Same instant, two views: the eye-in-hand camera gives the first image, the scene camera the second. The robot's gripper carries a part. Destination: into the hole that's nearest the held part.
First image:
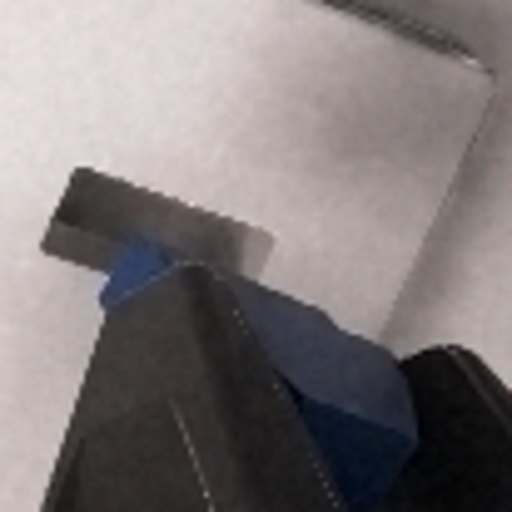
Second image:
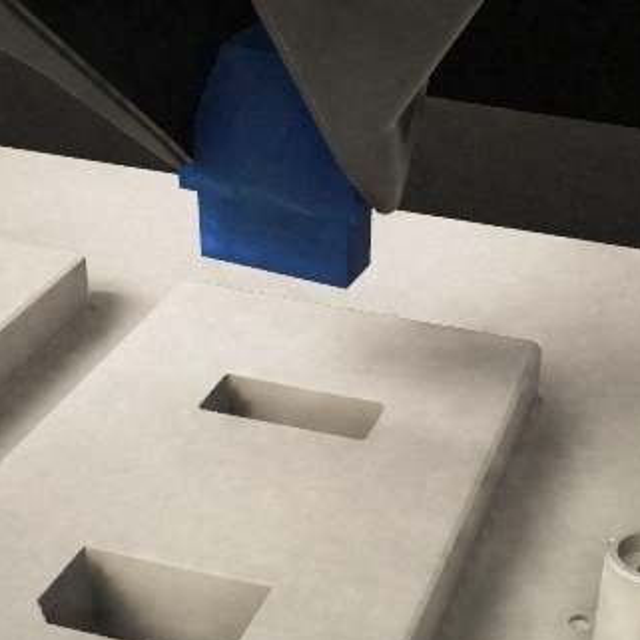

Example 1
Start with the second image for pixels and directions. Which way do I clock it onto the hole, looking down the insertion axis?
Counterclockwise

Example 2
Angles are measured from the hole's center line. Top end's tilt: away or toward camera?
toward

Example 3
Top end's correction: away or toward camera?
away

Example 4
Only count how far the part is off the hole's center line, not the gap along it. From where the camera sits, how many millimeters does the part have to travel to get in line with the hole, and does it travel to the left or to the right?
1 mm, to the right

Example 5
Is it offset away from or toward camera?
Away

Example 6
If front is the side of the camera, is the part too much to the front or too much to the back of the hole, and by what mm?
Too much to the back, 2 mm.
